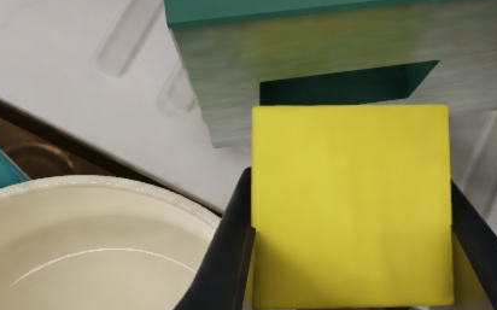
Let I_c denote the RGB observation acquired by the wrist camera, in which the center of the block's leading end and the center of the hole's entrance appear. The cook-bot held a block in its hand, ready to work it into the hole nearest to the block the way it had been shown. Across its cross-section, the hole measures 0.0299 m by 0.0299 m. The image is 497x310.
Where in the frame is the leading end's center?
[345, 114]
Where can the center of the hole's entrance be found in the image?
[342, 91]
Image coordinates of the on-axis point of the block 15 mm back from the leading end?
[346, 206]
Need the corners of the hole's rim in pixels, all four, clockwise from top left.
[259, 82], [441, 59], [407, 98], [259, 117]
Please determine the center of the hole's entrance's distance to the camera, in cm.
14.1 cm
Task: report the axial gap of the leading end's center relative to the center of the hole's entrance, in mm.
6.1
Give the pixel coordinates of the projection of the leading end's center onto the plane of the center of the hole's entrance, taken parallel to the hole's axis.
[339, 78]
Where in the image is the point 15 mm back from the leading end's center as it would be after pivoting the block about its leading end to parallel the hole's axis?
[359, 204]
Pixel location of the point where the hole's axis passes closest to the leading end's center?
[347, 124]
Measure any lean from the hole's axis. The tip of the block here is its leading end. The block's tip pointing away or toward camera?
toward
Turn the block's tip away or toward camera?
away
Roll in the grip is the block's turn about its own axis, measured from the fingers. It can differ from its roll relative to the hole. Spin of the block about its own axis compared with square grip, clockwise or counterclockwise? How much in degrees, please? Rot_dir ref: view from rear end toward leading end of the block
1° counterclockwise
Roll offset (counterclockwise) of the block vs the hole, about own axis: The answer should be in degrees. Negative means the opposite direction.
3
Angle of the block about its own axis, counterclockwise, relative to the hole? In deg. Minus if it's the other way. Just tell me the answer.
3
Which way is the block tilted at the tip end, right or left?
Right
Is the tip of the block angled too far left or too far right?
Too far right
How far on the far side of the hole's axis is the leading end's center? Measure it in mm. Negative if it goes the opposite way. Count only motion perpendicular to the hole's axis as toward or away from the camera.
-10.2
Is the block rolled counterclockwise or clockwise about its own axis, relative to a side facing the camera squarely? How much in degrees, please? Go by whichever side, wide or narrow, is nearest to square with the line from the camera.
4° clockwise
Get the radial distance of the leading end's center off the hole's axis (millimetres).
10.2
